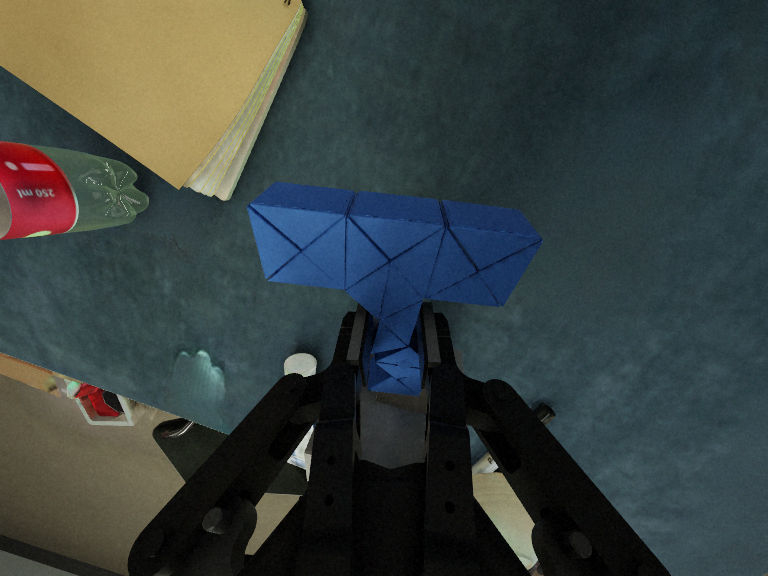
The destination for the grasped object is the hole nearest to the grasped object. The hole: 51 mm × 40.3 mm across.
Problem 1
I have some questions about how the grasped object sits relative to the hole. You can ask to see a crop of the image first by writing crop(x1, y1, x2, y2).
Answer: crop(240, 160, 600, 520)
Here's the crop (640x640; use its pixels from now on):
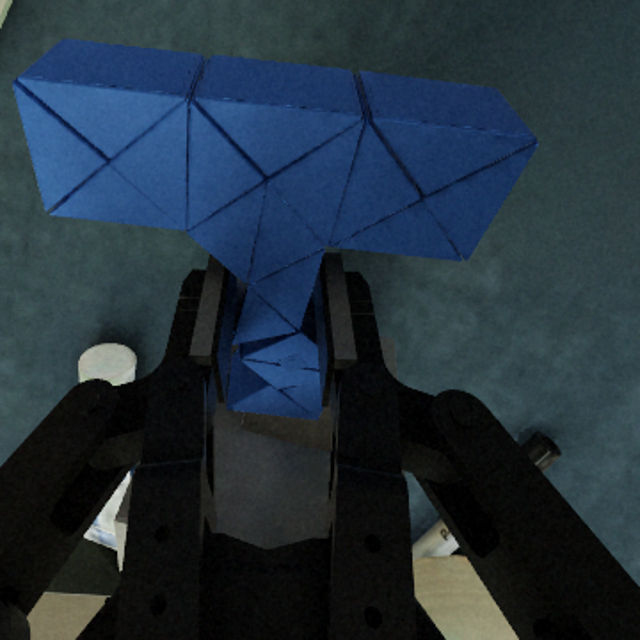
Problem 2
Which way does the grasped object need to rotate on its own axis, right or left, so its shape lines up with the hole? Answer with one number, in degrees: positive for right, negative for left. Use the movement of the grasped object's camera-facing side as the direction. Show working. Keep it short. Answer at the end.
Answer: Across its leading end, its midline runs from [235, 356] to [317, 364]
Matched to the hole, that would run from [236, 351] to [317, 369]
So it's rolled about 8° right
Answer: -8
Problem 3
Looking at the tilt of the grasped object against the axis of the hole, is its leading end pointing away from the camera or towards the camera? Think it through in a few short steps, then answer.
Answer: Leading end at [276, 360]
50 mm back along its center line: [295, 274]
If it were straight, that would be at [301, 264]
The difference has a component of 9.7 px towards the camera
At about 1.97 px/mm, that's 9.7 / 1.97 = 4.9 mm
Its tail end leans asin(4.9 / 50) = 6° that way, so its leading end points away from the camera
Answer: Away
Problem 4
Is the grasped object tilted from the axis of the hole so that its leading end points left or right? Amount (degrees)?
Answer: Right, 1 degree
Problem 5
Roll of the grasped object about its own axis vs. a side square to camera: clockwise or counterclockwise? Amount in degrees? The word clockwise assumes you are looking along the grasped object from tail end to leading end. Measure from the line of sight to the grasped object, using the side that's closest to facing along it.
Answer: Counterclockwise, 10 degrees
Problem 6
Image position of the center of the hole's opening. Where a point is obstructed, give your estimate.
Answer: [303, 383]
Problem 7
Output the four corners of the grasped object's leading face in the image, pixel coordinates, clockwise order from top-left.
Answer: [240, 309], [314, 317], [320, 422], [229, 413]
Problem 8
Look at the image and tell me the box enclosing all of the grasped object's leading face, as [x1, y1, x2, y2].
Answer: [229, 309, 320, 422]
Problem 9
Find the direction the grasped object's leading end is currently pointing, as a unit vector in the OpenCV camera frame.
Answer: [-0.09, 0.75, 0.66]
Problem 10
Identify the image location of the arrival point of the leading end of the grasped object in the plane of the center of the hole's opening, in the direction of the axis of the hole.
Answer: [274, 370]
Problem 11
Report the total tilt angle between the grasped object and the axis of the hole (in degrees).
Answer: 6 degrees
